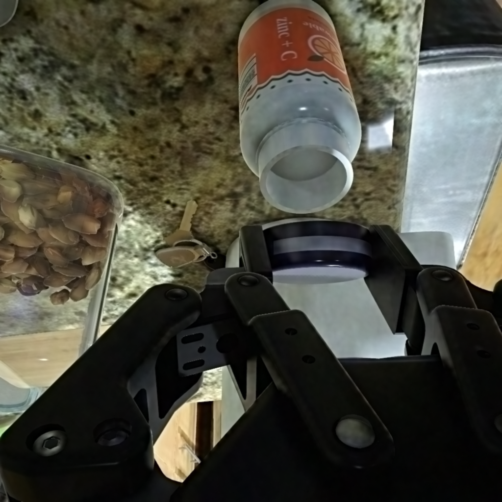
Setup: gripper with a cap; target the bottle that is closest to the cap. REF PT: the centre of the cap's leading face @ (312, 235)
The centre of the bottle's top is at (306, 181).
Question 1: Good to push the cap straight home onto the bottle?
No. Swing the cap's tail end 6° to the right and 26° toward the viewer, pivoting on its leading end. Shift the cap 1.9 mm toward the viewer. Then slide it straight on.
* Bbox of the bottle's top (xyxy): [259, 144, 353, 214]
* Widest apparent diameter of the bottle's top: 94 px
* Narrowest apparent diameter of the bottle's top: 67 px
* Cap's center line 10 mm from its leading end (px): (313, 263)
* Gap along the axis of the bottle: 25.5 mm
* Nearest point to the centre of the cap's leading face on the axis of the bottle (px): (313, 231)
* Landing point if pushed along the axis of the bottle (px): (305, 185)
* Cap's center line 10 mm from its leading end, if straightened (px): (315, 257)
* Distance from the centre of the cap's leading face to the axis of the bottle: 2.0 mm
